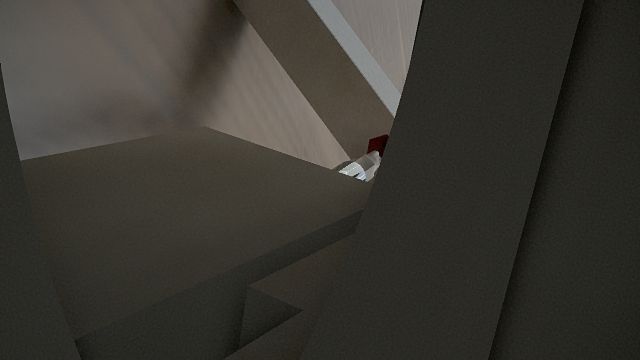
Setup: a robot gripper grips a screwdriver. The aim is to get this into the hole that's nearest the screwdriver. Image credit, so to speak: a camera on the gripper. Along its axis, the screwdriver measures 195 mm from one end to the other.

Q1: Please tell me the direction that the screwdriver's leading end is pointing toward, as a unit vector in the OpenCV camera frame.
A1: [0.36, -0.24, 0.90]

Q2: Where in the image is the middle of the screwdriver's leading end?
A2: (377, 157)

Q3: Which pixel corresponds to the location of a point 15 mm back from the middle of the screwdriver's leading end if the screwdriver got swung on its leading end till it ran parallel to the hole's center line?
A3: (362, 169)

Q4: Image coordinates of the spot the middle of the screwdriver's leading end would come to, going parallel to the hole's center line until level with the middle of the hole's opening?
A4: (387, 149)

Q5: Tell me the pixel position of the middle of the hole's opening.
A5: (383, 152)

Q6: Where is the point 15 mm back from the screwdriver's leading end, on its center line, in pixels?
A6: (361, 168)

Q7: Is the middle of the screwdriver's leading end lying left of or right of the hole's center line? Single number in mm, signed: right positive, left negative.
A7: +1.4

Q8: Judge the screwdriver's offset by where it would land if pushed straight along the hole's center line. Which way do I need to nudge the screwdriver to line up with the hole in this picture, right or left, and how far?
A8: Left, 1.4 mm

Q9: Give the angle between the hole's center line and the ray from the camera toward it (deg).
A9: 20 degrees

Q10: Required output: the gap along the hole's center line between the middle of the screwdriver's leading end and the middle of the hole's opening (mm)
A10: 11.3 mm

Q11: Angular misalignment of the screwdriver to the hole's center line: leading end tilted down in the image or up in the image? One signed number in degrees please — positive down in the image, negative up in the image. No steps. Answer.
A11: 0

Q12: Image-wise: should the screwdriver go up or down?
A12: Down

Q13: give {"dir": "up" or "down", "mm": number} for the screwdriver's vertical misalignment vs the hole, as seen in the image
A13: {"dir": "up", "mm": 1.1}
